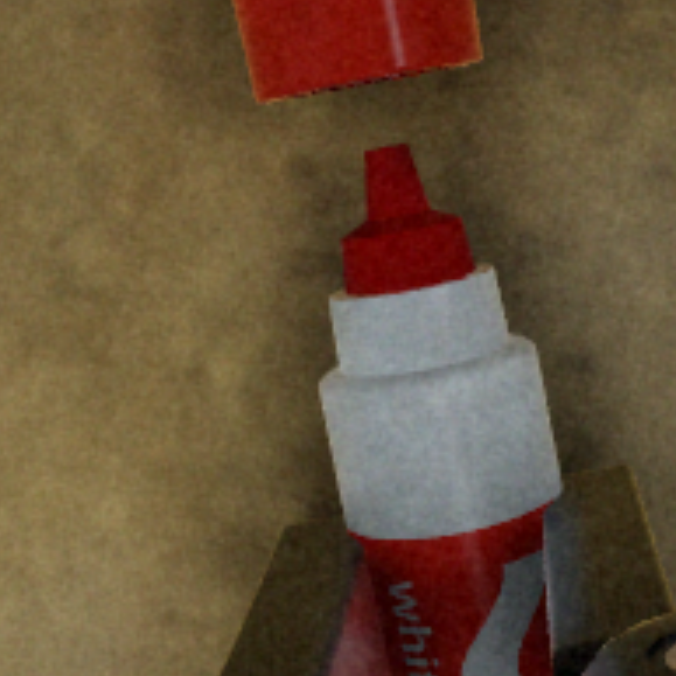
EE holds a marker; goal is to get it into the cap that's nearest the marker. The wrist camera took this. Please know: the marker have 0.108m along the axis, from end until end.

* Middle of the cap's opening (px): [369, 81]
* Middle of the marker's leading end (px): [386, 146]
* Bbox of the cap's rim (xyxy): [277, 63, 462, 100]
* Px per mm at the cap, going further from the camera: 0.3
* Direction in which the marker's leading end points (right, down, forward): [-0.17, -0.98, -0.09]

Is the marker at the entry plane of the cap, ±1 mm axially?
No
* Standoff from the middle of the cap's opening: 4.8 mm
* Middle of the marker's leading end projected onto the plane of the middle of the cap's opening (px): [373, 81]
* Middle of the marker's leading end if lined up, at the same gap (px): [382, 148]

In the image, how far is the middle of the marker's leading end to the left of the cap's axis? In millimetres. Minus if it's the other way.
-0.3

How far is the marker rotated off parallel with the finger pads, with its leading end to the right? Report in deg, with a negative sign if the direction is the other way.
-1

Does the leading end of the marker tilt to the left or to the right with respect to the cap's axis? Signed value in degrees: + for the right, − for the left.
1

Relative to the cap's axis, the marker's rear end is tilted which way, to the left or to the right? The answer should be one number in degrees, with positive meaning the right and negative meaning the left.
-1

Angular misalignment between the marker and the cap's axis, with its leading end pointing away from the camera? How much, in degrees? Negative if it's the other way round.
1
